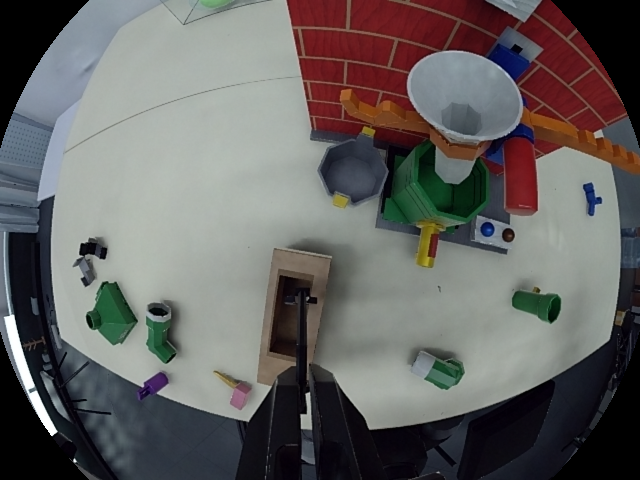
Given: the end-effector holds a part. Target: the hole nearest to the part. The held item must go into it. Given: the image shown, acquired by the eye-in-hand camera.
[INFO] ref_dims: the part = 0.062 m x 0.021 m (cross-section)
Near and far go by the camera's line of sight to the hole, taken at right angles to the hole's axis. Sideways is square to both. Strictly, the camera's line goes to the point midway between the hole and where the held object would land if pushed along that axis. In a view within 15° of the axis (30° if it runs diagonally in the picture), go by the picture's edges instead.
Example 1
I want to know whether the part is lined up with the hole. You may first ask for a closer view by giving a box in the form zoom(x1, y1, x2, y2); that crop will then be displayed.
zoom(140, 170, 440, 470)
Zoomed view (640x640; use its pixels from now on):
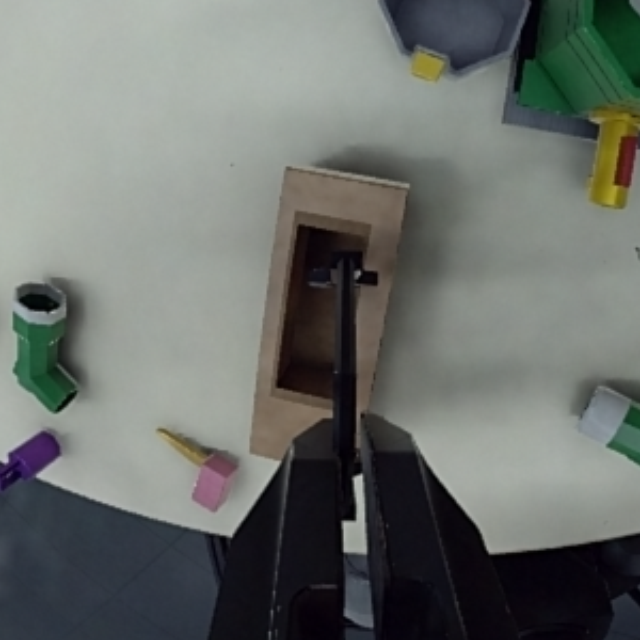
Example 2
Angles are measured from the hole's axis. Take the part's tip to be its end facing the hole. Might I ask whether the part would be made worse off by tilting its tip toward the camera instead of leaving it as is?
No
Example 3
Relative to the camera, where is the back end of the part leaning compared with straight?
Toward the camera
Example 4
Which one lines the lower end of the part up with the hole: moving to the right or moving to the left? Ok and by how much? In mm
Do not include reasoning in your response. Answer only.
Left, 14.6 mm
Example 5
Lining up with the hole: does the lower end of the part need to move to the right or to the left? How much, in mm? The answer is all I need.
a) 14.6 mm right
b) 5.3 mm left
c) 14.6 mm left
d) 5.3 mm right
c
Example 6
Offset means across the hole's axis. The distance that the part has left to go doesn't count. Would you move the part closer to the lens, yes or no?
Yes
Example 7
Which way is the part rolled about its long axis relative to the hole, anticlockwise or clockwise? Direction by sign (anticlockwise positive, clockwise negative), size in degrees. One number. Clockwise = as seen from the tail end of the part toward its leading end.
8
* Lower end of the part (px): (340, 368)
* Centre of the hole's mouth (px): (317, 317)
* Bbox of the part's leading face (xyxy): [320, 274, 360, 458]
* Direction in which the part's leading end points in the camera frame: [-0.09, 0.35, 0.93]
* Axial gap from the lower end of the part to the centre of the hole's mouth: 19.6 mm
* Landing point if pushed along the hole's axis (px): (348, 347)
